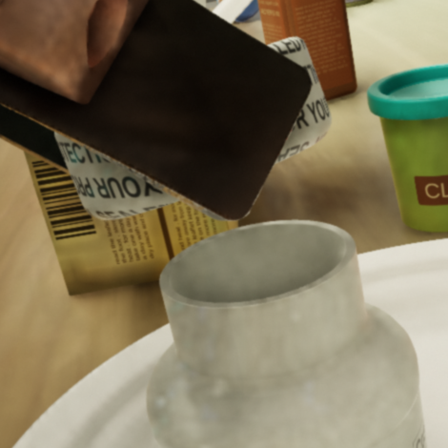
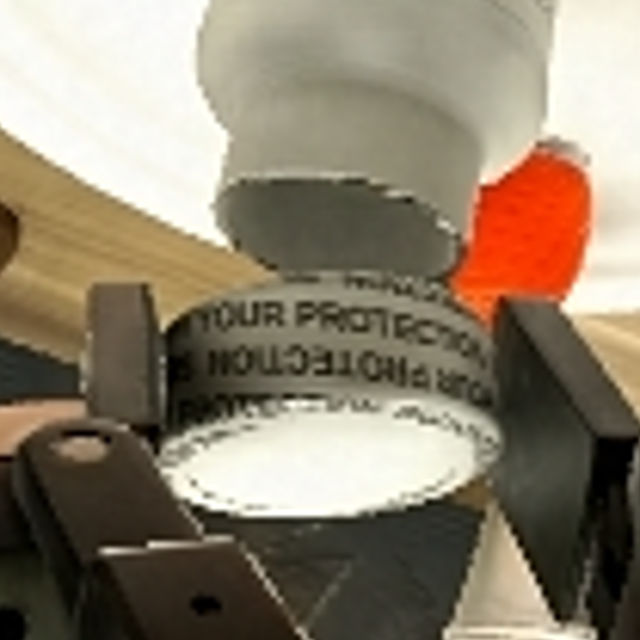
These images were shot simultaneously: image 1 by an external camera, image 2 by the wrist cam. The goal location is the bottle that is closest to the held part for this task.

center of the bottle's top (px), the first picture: [256, 259]
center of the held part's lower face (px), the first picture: [214, 175]
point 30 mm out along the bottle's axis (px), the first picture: [219, 76]
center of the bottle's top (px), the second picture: [338, 237]
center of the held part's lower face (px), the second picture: [319, 342]
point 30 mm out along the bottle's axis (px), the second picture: [287, 468]
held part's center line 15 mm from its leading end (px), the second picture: [327, 465]
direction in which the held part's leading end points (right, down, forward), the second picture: [0.00, -0.87, 0.50]
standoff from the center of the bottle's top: 15.5 mm
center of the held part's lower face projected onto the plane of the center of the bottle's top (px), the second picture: [344, 224]
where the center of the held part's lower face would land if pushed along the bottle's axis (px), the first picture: [233, 267]
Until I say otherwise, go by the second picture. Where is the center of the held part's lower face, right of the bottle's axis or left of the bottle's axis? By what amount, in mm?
right, 0.4 mm
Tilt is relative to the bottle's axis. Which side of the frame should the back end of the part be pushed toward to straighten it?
Left
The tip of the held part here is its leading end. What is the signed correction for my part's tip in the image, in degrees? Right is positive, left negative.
14.9°
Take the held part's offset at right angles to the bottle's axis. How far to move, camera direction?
4.0 mm away from the camera.
